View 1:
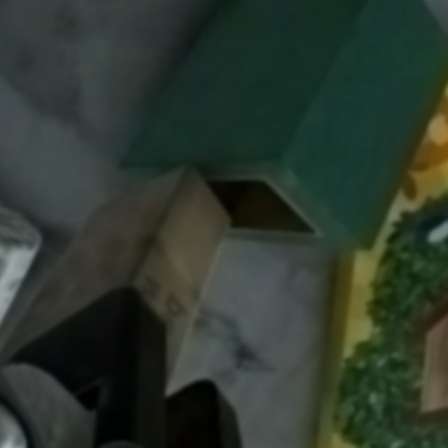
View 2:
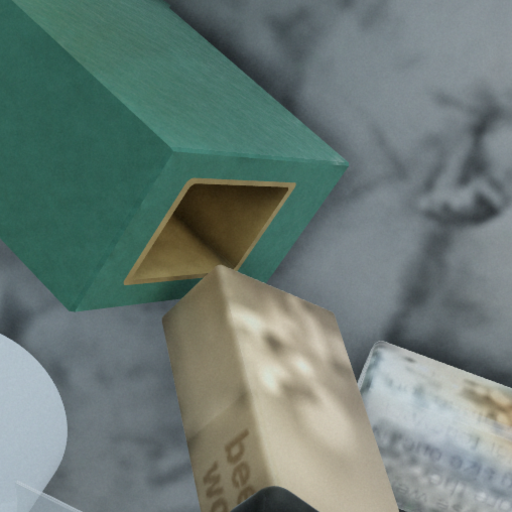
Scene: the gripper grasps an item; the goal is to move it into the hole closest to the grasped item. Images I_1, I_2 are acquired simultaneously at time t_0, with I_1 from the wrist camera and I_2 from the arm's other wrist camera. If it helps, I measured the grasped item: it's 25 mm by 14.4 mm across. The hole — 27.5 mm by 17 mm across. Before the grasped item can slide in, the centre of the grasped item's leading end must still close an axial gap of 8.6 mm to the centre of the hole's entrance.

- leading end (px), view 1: (161, 212)
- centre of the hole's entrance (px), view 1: (241, 206)
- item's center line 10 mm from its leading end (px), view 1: (145, 243)
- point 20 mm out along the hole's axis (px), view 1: (193, 293)
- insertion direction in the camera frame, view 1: [0.47, -0.82, 0.33]
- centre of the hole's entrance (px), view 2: (214, 231)
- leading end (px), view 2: (249, 313)
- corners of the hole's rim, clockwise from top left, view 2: (192, 183), (290, 187), (233, 270), (130, 280)
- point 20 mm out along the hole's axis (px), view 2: (307, 319)
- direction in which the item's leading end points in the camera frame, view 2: [-0.20, -0.78, 0.59]
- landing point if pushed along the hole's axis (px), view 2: (212, 278)
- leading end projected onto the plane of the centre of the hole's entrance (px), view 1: (182, 177)

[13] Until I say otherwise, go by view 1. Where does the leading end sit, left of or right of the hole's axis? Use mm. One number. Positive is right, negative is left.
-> -13.0

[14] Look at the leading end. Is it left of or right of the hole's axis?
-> left

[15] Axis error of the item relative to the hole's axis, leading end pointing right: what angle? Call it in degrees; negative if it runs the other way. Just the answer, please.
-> -4

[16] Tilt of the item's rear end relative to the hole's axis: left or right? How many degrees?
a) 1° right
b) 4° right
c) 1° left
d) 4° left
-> b

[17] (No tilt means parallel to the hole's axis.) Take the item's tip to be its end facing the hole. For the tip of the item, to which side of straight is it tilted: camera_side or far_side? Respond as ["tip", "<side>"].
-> ["tip", "far_side"]

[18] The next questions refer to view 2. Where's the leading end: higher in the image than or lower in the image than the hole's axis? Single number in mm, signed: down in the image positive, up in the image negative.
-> 5.4

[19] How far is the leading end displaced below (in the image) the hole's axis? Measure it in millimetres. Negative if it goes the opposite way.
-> 5.4
